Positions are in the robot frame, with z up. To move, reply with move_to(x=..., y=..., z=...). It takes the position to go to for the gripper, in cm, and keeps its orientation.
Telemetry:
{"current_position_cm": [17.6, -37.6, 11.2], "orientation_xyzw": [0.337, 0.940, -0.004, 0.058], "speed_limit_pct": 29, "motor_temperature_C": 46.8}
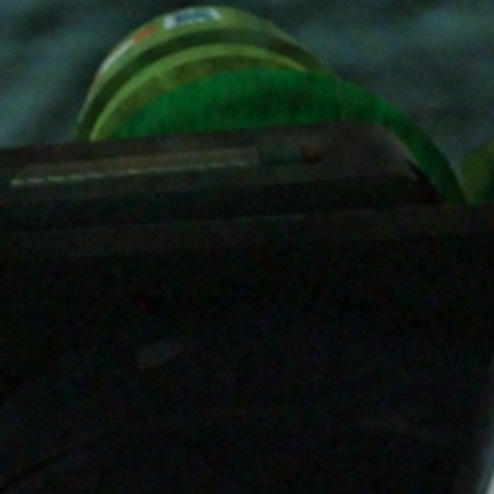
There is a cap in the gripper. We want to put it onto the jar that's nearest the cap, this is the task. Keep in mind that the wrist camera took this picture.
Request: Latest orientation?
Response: [0.337, 0.940, -0.004, 0.058]
